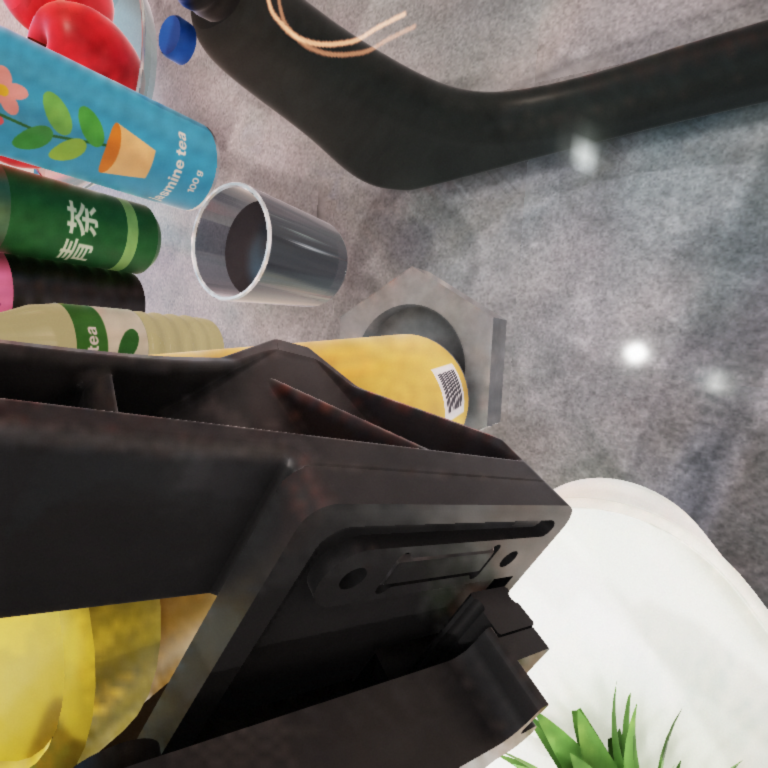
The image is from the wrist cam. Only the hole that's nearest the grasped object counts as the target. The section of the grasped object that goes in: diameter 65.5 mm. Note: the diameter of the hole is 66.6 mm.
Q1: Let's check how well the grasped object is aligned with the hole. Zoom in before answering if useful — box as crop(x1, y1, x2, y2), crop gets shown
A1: crop(300, 180, 650, 530)
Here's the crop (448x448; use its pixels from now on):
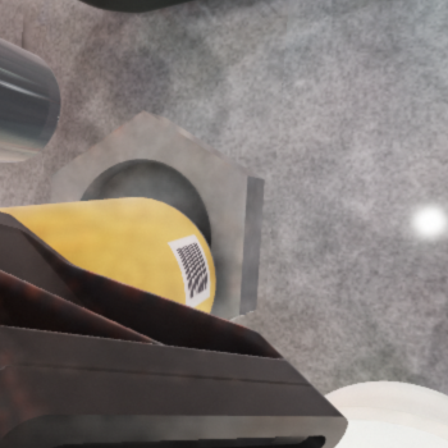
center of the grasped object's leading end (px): (138, 277)
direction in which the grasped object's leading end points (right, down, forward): [0.41, -0.12, 0.91]
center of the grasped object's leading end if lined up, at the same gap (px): (130, 239)
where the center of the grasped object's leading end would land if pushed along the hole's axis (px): (144, 276)
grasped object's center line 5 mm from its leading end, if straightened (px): (132, 278)

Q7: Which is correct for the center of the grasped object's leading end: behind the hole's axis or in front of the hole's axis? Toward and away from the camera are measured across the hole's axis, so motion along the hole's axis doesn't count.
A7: in front

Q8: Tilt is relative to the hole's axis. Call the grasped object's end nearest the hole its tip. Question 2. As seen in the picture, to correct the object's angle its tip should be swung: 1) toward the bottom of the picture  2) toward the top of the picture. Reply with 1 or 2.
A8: 1

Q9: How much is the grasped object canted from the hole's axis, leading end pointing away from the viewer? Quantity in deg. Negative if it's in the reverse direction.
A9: 7.3

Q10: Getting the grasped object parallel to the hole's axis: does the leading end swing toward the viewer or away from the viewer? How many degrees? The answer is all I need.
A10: toward, 7.3°
